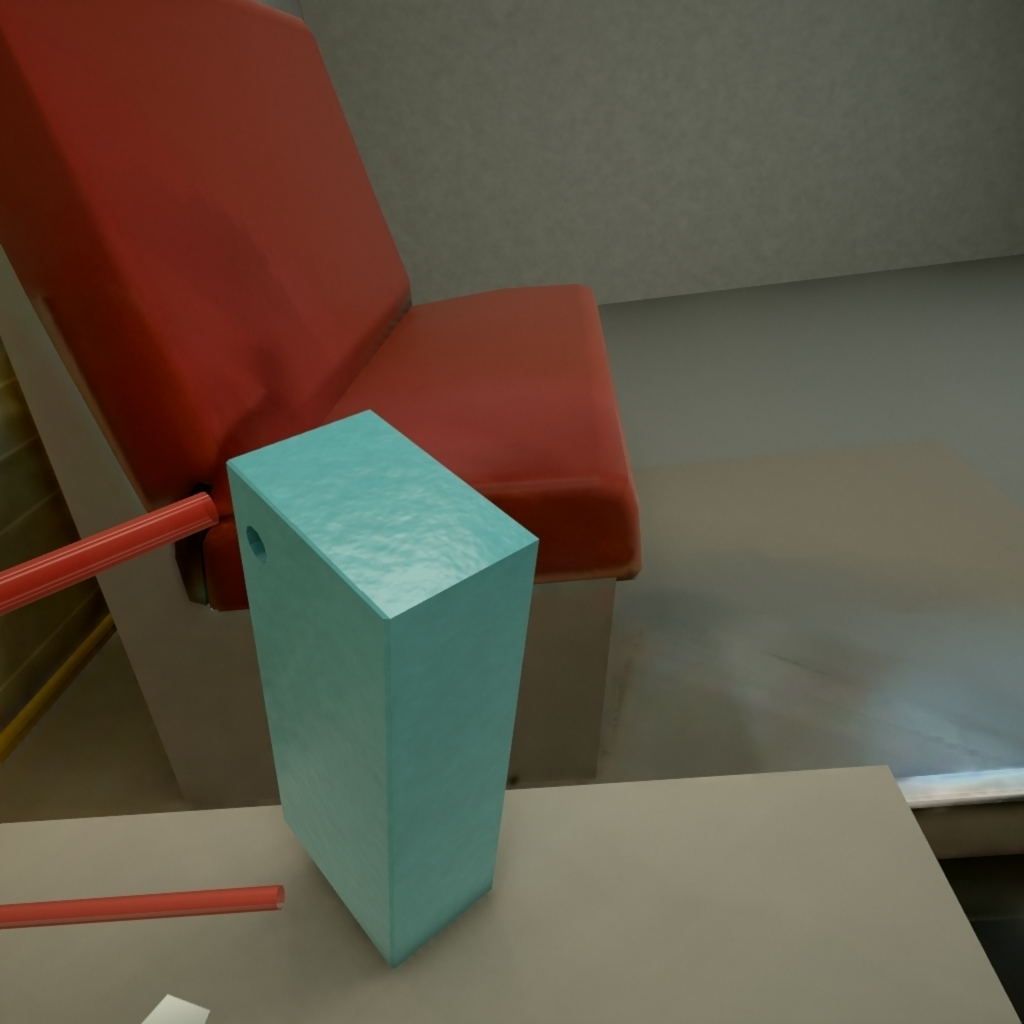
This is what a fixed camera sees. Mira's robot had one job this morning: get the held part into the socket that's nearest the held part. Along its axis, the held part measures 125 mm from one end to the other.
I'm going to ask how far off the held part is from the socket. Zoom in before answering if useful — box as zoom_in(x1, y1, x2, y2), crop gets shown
zoom_in(10, 330, 310, 630)
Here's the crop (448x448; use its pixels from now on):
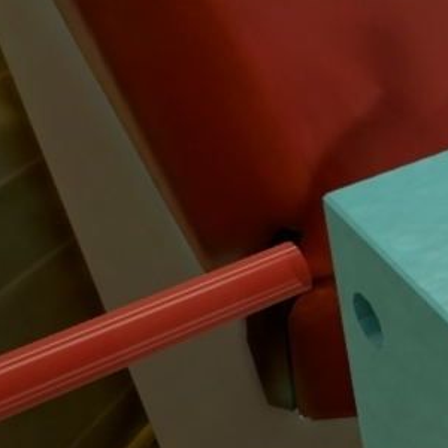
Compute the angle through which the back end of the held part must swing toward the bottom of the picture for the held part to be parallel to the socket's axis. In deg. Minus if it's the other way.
-1
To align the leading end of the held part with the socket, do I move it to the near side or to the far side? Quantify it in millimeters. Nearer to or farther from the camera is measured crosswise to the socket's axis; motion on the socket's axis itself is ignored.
Far side, 5.2 mm
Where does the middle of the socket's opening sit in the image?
[367, 320]
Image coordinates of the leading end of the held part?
[298, 265]
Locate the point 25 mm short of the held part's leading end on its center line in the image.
[50, 367]
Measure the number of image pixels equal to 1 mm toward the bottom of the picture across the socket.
8.9
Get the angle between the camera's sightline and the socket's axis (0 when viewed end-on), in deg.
72 degrees
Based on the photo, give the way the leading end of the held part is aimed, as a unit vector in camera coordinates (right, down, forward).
[0.72, -0.39, 0.57]
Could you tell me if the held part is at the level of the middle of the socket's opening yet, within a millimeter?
No
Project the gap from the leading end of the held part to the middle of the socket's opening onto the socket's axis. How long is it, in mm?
6.0 mm
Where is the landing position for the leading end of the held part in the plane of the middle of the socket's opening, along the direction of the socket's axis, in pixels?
[351, 244]
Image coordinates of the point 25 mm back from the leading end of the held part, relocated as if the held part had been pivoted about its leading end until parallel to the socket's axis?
[47, 362]
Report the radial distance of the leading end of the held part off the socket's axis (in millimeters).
9.8 mm
